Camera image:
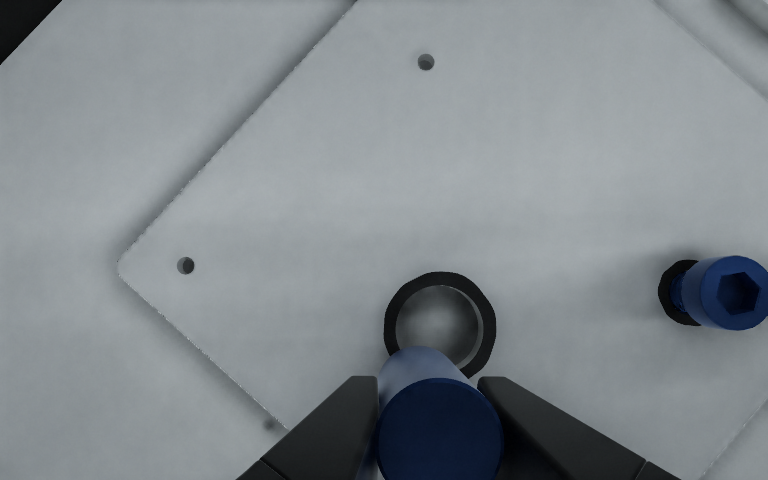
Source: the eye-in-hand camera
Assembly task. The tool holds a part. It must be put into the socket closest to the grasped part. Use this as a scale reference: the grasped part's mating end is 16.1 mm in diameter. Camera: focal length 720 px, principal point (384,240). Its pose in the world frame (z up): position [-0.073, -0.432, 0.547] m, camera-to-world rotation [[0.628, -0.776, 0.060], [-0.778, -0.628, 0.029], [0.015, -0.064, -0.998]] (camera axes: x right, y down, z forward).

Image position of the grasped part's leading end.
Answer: (418,387)
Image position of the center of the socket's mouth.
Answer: (439,329)
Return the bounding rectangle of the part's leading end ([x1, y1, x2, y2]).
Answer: [376, 345, 459, 429]
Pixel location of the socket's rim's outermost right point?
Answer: (484,329)
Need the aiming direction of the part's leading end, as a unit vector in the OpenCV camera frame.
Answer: [0.00, 0.07, 1.00]
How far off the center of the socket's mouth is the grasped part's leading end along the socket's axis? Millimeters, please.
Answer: Hard to tell when looking along the axis: roughly 0 to 5 mm. A look from the side would help.
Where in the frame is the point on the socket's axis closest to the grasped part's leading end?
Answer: (440,329)
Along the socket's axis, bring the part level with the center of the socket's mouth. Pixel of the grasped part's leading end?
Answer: (418,387)
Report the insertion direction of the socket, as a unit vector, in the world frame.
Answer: [0.00, 0.00, -1.00]
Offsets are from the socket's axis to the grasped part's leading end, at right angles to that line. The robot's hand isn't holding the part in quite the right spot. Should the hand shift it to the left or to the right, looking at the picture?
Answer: It should shift it to the right.
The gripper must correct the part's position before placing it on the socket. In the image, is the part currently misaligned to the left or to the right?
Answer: To the left
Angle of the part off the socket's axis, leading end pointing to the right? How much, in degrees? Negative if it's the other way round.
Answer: 1
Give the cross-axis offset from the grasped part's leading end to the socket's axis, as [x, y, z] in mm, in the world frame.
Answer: [11.2, 3.6, 0.0]
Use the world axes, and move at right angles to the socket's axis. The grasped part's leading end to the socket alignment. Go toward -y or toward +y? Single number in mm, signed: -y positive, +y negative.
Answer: -3.6
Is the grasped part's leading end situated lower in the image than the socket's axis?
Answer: Yes
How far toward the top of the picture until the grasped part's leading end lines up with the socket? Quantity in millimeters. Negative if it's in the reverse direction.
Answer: 11.0
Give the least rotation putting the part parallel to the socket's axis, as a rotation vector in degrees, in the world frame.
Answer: [1, 0, 0]
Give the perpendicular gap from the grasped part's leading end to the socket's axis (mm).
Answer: 11.8 mm
